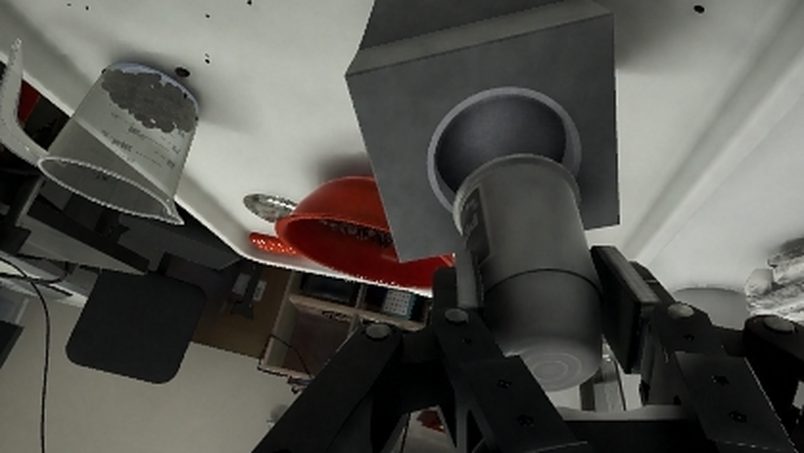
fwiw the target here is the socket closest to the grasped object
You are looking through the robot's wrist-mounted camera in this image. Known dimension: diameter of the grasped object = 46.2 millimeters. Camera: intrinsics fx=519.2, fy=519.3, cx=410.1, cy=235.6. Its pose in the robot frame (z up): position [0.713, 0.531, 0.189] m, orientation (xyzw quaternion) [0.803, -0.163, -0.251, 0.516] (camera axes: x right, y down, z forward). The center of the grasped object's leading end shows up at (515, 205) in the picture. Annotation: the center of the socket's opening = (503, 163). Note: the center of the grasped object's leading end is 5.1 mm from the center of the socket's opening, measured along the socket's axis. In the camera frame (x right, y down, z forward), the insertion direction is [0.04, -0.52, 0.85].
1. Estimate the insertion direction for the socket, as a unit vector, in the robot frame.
[-0.45, -0.44, -0.78]
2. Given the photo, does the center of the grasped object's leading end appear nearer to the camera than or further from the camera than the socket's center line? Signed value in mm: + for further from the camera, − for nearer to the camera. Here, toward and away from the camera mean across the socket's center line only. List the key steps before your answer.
Leading end at (515, 205), socket at (503, 163)
Gap along the axis ≈ 5.1 mm
Pushed straight in, it lands at (513, 198)
Its miss has a component of 36.9 px further from the camera
Scale that way ≈ 2.4 px/mm
Offset = 36.9 / 2.4 = 15.4 mm
Answer: 15.4
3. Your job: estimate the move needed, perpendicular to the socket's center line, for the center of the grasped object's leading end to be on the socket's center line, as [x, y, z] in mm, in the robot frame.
[0.0, 13.4, -7.6]
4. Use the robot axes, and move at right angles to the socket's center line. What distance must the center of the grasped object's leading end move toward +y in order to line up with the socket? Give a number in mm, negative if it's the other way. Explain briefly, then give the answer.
Move to the right ≈ -0.1 mm, along [0.89, -0.23, -0.39]
Move further from the camera ≈ -15.4 mm, along [-0.01, -0.87, 0.49]
y: -0.1 × -0.23 + -15.4 × -0.87 = 13.4 mm
Answer: 13.4
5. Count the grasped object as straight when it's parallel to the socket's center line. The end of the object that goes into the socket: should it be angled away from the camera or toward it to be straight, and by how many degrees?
Away from the camera, 10°
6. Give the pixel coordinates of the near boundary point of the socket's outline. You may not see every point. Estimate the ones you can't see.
(485, 98)
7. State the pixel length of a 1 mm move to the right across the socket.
2.8
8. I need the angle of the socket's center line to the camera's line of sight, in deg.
25 deg
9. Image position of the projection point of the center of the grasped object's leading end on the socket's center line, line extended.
(504, 169)
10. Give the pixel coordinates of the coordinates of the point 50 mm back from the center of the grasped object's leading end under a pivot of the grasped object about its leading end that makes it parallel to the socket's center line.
(537, 287)
